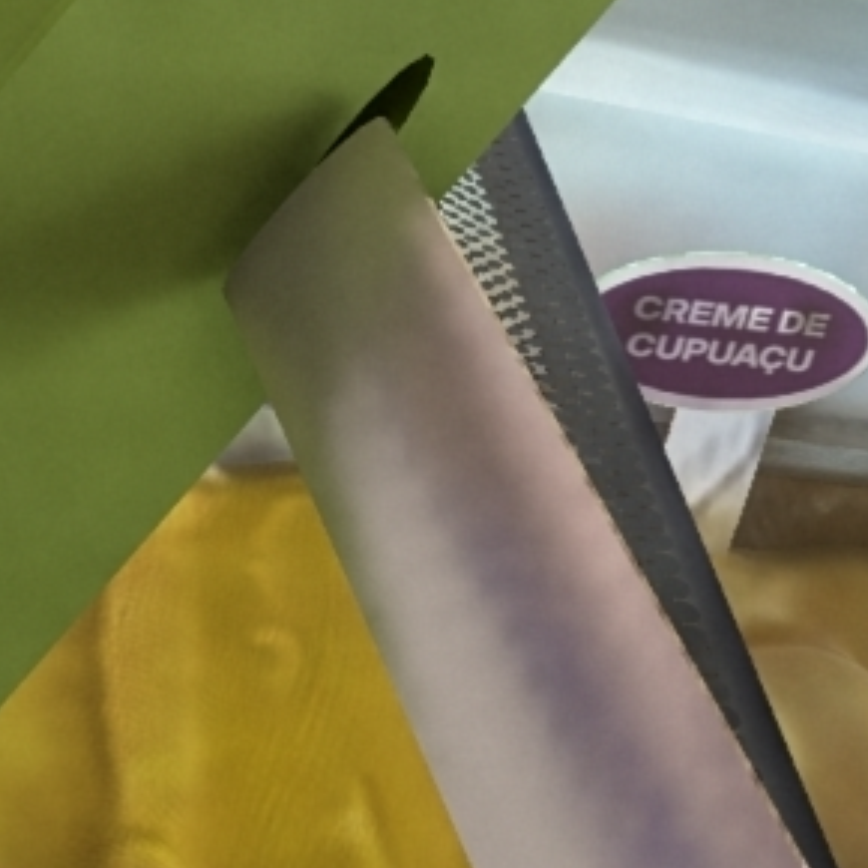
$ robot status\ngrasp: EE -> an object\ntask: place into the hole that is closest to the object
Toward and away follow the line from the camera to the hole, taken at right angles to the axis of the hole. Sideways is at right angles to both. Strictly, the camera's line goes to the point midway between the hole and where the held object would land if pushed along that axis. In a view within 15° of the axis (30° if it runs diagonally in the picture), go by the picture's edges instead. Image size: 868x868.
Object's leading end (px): (303, 205)
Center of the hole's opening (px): (353, 154)
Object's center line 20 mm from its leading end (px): (413, 428)
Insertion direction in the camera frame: [-0.40, -0.48, 0.78]
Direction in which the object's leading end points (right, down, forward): [-0.40, -0.58, 0.71]
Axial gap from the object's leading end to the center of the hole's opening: 2 mm
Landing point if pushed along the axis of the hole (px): (291, 185)
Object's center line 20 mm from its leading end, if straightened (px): (411, 398)
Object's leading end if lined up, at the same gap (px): (365, 174)
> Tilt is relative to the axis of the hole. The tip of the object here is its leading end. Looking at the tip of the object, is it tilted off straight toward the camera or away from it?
Toward
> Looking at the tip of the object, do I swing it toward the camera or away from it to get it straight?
Away
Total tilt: 7°
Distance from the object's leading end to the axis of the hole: 5 mm
